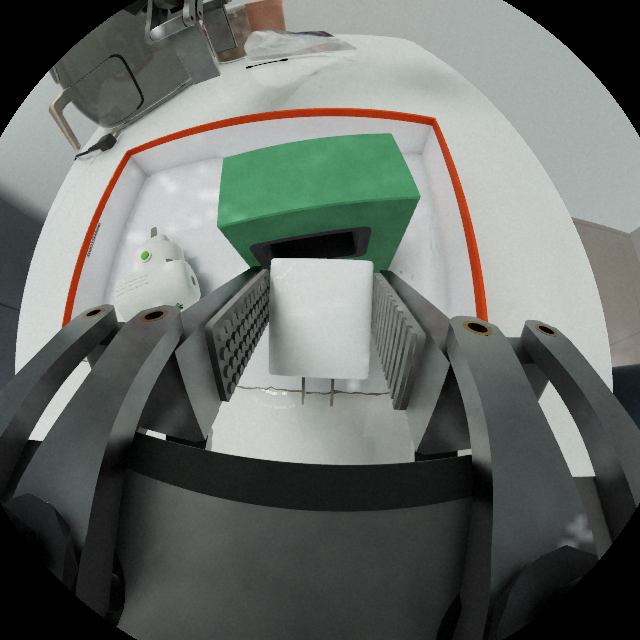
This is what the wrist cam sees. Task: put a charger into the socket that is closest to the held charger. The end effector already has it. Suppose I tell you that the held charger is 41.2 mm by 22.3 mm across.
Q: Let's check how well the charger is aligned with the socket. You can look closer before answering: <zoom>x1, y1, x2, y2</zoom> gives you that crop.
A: <zoom>200, 230, 470, 500</zoom>
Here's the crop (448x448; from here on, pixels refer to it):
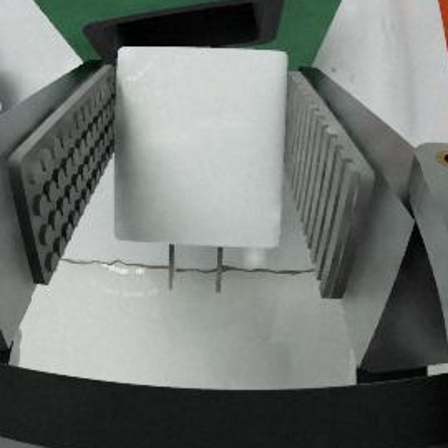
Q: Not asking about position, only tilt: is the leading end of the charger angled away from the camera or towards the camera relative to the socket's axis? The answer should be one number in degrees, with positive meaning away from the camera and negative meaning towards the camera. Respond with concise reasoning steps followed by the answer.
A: If it were straight, the charger would be seen about 65° from end-on
It's seen about 80° from end-on
Its rear end leans 80 - 65 = 15° away from the camera, so its leading end points towards the camera
Final answer: -15
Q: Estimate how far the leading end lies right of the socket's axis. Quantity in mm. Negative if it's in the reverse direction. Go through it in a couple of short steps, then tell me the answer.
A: Leading end at (203, 54), socket at (186, 33)
Gap along the axis ≈ 8.7 mm
Pushed straight in, it lands at (199, 25)
Its miss has a component of 13.8 px right
Scale that way ≈ 3.7 px/mm
Offset = 13.8 / 3.7 = 3.7 mm
Final answer: 3.7
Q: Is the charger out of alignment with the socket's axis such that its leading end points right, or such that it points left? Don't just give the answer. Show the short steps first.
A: Leading end at (203, 54)
50 mm back along its center line: (196, 244)
If it were straight, that would be at (233, 251)
The difference has a component of 36.3 px left
At about 4.0 px/mm, that's 36.3 / 4.0 = 9.1 mm
Its rear end leans asin(9.1 / 50) = 10° that way, so its leading end points right
Final answer: Right
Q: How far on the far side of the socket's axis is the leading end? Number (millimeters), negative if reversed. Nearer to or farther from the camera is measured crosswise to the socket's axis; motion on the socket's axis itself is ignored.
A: -3.3
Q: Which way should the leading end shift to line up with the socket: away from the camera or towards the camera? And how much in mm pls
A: 3.3 mm away
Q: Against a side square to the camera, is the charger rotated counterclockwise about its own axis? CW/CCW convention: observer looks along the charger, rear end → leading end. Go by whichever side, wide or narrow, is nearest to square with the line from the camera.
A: Yes
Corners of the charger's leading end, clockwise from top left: (115, 45), (289, 50), (277, 64), (134, 59)
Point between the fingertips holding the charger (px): (200, 109)
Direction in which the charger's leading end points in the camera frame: [0.04, -1.00, -0.06]
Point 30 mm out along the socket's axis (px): (201, 138)
